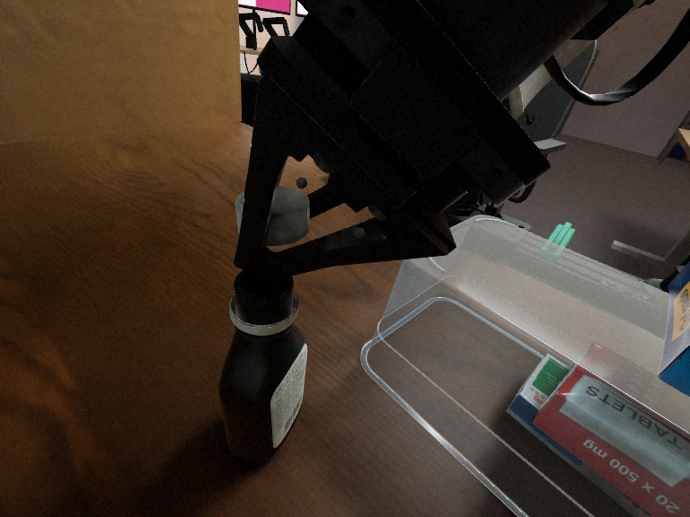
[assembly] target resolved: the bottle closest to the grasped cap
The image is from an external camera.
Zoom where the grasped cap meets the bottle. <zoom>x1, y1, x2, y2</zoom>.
<zoom>200, 150, 370, 320</zoom>
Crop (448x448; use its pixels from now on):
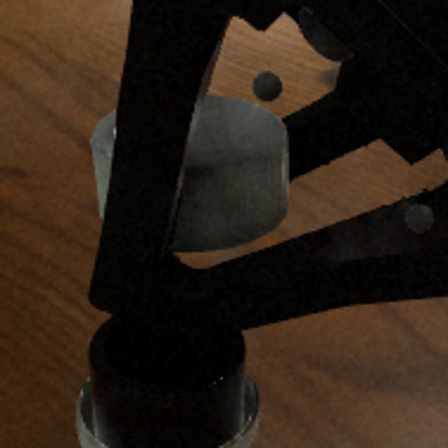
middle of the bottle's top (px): x=168, y=343
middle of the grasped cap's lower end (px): x=196, y=204
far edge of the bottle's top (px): x=168, y=297
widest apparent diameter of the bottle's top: 158 px
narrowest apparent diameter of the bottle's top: 96 px
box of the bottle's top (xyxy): [87, 298, 245, 395]
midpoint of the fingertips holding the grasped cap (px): x=149, y=256
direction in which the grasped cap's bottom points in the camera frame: [-0.06, 0.83, 0.55]
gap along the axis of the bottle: 17 mm
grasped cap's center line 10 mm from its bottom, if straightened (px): x=196, y=150
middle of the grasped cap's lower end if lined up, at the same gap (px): x=166, y=256

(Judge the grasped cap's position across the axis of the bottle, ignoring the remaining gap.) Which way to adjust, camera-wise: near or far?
Near.

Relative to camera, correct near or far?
Near

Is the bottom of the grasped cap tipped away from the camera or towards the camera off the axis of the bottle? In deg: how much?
towards, 2°

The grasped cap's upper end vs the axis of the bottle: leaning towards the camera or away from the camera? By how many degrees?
away, 2°

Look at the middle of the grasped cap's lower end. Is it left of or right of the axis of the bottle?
right

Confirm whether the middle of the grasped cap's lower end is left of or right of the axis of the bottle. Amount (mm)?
right, 5 mm

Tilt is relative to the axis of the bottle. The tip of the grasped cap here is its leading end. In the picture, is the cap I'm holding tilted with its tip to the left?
No
